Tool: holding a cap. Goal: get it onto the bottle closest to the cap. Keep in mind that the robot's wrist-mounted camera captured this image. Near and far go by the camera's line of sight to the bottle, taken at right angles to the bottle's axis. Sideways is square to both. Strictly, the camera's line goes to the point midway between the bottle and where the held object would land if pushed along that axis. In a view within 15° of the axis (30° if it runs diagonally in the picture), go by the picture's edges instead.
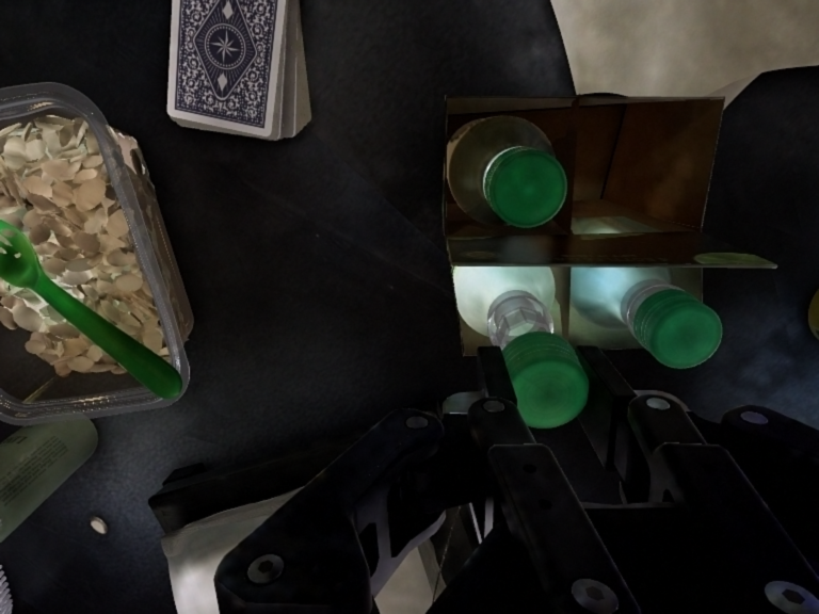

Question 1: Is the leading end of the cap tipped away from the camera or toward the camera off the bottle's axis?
toward
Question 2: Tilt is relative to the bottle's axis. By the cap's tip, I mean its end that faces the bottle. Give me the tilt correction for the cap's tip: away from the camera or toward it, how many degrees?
Away from the camera, 5°
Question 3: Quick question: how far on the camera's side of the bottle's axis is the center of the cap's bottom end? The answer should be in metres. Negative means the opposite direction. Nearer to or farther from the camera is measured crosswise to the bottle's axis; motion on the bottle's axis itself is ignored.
0.0030
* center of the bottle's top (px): (528, 345)
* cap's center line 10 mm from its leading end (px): (541, 380)
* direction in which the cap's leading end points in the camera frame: [0.03, -0.40, 0.92]
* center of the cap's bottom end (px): (535, 364)
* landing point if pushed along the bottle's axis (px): (524, 338)
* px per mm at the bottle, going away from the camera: 2.5
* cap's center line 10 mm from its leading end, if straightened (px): (541, 378)
